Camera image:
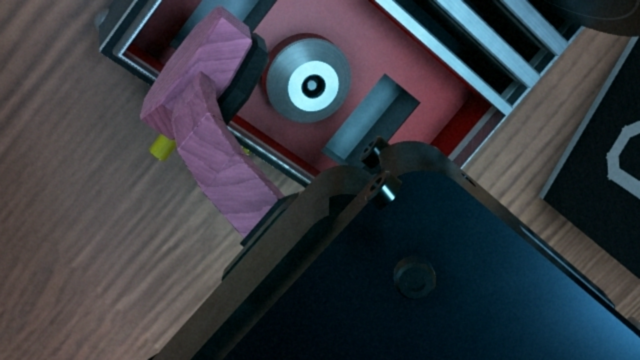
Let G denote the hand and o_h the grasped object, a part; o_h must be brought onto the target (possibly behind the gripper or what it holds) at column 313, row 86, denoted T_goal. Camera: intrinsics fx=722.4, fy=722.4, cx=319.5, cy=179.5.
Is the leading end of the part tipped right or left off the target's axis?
right
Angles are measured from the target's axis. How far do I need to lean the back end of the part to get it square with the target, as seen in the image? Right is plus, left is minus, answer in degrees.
8°
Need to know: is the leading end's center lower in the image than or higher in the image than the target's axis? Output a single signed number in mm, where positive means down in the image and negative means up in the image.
7.1
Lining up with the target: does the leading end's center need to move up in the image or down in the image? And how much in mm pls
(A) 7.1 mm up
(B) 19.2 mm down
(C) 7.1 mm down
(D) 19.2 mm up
A
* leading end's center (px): (294, 128)
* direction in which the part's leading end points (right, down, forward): [-0.14, -0.42, 0.90]
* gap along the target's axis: 26.8 mm
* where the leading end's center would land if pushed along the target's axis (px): (279, 105)
